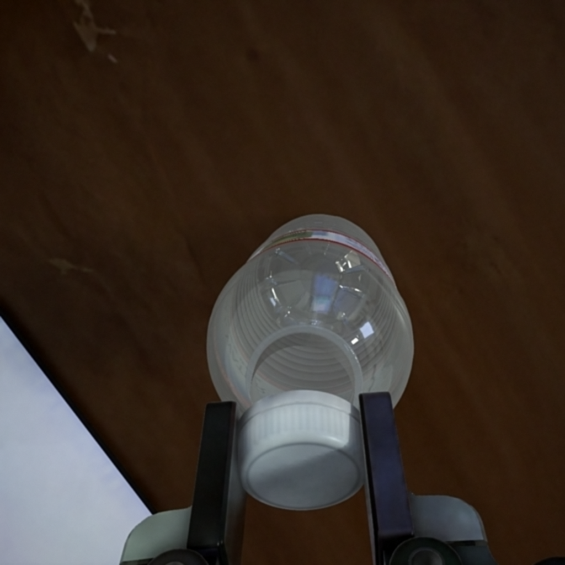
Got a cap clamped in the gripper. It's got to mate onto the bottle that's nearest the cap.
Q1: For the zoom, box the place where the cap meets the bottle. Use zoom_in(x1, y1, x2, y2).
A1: zoom_in(180, 270, 460, 550)
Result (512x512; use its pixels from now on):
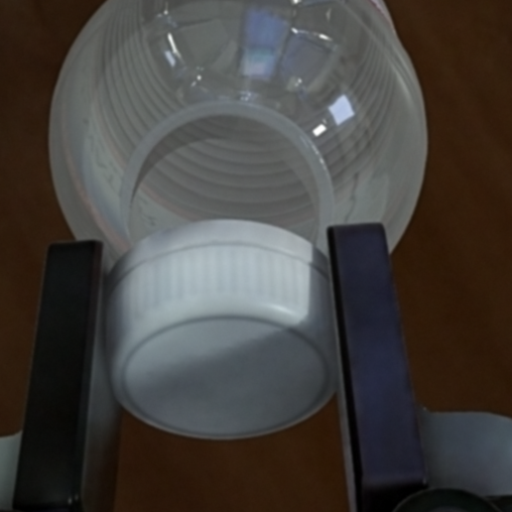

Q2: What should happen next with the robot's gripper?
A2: Tilt the cap's back end 8° left and 31° to the near side, pivoting on its leading end. Shift the cap 1.1 mm left and 4.7 mm to the near side. Then push it straight on.
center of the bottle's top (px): (222, 230)
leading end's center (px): (221, 295)
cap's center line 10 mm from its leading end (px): (224, 366)
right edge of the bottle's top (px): (317, 245)
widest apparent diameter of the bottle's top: 192 px
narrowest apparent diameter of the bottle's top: 181 px
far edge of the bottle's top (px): (209, 320)
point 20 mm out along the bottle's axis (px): (213, 287)
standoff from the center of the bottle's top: 10.3 mm
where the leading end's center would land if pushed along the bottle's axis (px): (225, 265)
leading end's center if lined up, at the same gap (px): (217, 258)
